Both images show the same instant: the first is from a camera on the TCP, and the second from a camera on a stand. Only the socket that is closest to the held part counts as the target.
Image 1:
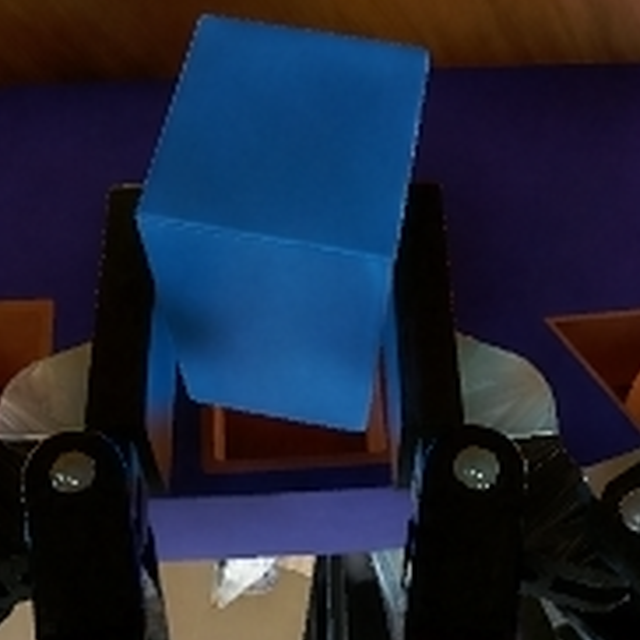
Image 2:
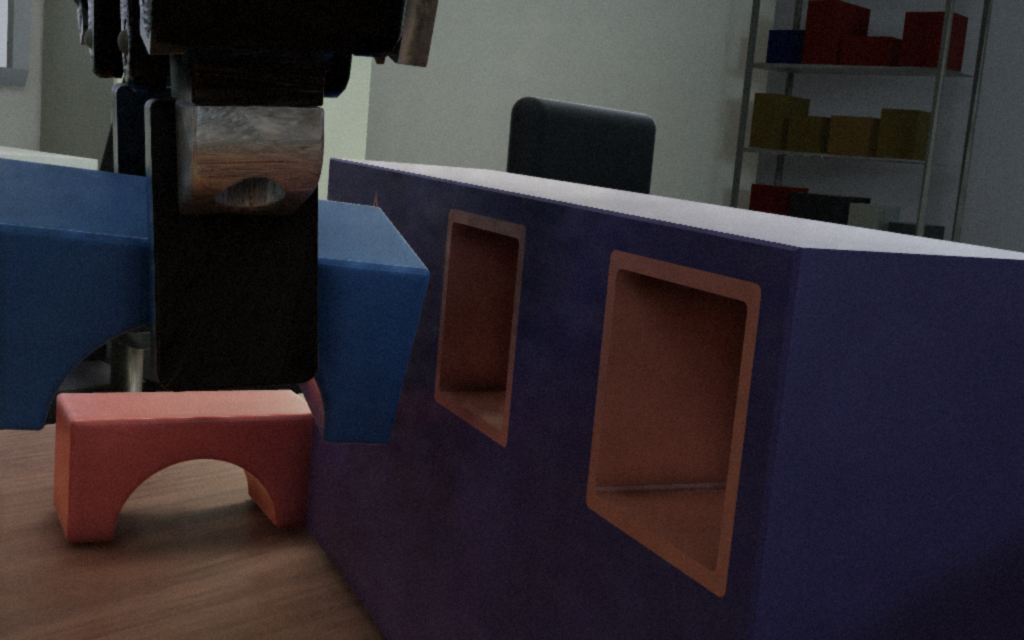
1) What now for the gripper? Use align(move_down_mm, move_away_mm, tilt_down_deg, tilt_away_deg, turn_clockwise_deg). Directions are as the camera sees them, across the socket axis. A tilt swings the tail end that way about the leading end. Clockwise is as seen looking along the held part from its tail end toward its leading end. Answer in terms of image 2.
align(-0.6, 0.0, 4, 2, -15)
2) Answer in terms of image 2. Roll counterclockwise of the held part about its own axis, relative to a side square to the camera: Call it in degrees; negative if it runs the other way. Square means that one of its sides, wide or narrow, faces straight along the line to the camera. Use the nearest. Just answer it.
-23
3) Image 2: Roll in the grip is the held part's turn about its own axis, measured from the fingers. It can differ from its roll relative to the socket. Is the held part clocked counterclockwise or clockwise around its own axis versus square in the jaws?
clockwise
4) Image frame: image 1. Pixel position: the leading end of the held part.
[294, 334]
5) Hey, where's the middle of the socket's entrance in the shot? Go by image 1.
[295, 376]
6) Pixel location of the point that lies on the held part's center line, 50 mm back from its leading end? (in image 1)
[289, 174]
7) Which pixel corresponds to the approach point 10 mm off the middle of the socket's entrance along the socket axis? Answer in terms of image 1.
[295, 351]
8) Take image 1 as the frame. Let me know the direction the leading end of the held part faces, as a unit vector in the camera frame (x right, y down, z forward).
[-0.01, 0.55, 0.84]
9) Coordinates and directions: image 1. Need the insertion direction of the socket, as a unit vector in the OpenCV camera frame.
[-0.02, 0.60, 0.80]
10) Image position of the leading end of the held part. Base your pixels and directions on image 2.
[385, 322]
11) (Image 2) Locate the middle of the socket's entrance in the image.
[476, 320]
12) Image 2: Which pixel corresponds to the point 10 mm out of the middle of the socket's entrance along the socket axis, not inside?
[418, 319]
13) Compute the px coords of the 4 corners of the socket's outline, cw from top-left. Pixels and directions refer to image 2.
[452, 220], [519, 239], [502, 432], [438, 390]
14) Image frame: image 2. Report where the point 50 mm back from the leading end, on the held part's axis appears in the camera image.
[51, 292]
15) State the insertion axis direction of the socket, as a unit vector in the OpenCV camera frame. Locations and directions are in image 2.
[0.92, 0.02, 0.40]
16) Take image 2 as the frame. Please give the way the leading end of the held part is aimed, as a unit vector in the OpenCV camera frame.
[0.90, 0.09, 0.42]
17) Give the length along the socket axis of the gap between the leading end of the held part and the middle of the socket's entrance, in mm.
15.5 mm
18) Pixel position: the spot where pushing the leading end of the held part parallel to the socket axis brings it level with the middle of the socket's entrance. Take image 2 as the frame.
[475, 324]
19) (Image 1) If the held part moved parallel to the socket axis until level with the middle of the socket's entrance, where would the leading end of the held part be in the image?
[294, 373]
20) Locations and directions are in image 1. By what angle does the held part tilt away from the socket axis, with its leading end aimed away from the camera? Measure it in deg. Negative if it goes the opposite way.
4
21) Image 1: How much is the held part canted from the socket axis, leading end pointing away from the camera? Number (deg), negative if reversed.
4
